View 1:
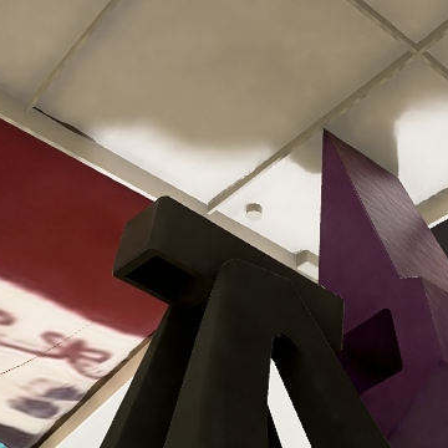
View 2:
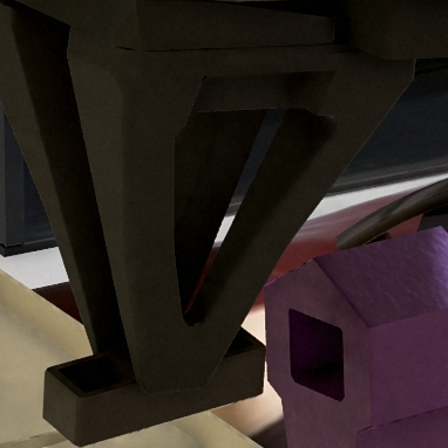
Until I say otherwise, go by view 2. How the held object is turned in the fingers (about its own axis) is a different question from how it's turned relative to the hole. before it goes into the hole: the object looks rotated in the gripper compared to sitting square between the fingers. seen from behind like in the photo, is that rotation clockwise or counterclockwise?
clockwise
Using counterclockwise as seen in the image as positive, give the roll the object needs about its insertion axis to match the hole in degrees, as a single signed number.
12
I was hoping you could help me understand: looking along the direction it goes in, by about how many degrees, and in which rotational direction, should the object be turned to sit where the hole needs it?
12° counterclockwise
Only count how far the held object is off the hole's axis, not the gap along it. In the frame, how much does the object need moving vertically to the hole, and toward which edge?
3 mm, toward the bottom edge
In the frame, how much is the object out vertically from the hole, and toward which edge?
3 mm, toward the top edge
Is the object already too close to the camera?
No
